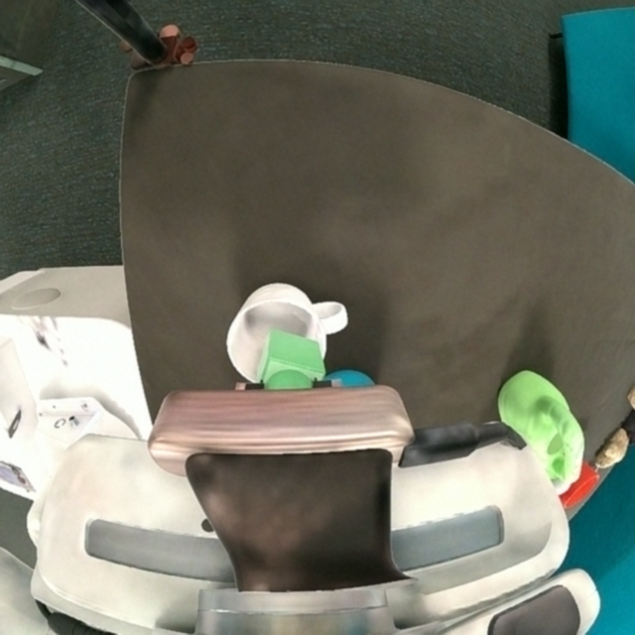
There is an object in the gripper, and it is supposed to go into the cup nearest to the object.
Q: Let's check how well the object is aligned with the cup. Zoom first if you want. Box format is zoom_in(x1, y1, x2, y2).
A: zoom_in(190, 230, 410, 450)
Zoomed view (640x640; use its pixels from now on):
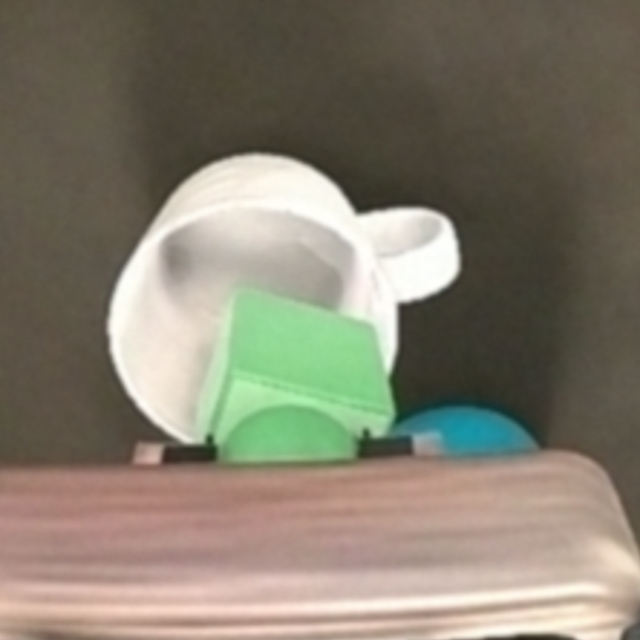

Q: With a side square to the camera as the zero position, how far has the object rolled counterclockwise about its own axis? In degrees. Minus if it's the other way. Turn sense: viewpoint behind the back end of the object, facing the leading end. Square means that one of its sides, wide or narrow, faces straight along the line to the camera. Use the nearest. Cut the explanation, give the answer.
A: -19

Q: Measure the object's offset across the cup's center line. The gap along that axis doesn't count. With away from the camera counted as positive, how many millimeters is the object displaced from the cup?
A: 6.0 mm

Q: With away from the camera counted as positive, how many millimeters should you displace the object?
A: -6.0 mm

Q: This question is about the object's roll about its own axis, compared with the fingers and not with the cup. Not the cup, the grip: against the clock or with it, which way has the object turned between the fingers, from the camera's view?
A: with

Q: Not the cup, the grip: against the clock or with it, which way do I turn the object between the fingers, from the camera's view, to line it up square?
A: against

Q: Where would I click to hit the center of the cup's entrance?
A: (254, 338)

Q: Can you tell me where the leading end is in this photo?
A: (285, 365)

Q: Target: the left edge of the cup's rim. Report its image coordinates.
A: (117, 336)

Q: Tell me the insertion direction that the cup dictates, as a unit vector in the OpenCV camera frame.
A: [-0.10, -0.39, 0.92]

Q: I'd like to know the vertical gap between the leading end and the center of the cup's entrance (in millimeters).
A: 0.8 mm

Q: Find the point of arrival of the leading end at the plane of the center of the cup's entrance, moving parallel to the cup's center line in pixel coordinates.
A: (285, 363)

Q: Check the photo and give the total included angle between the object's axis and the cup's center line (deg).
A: 0°
